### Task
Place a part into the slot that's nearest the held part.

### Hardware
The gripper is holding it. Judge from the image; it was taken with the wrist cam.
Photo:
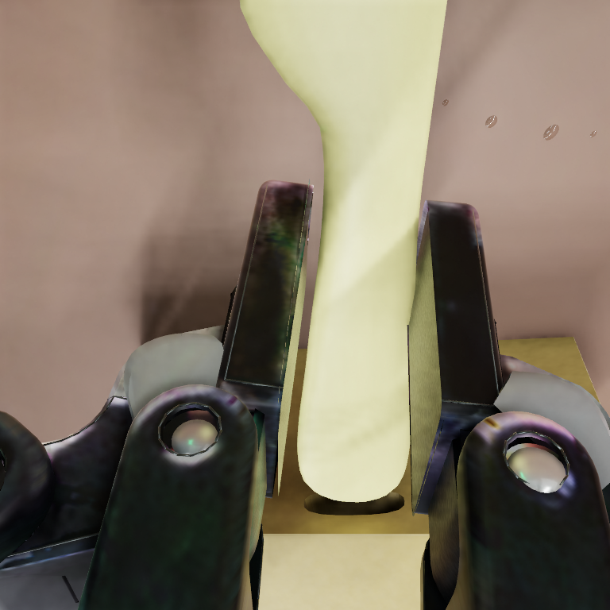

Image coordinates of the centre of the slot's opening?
(353, 502)
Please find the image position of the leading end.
(348, 497)
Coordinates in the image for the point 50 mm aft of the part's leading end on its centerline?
(362, 352)
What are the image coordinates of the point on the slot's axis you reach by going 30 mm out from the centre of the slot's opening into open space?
(340, 412)
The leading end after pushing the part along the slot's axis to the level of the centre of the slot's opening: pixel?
(350, 508)
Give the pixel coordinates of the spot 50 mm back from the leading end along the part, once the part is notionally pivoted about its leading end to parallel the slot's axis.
(323, 326)
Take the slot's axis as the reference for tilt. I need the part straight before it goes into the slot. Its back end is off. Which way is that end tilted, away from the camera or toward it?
Toward the camera.
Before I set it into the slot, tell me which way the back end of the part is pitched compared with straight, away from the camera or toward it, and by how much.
Toward the camera by 9°
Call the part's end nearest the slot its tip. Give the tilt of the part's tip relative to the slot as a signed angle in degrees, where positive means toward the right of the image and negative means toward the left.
-7°
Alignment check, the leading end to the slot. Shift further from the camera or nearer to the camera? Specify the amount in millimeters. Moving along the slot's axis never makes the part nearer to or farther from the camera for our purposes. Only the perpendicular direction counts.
further, 2 mm
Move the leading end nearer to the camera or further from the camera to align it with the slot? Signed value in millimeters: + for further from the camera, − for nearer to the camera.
2
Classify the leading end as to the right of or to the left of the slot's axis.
left
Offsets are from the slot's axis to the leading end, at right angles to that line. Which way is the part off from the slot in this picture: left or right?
left
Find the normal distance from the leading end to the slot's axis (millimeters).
2 mm
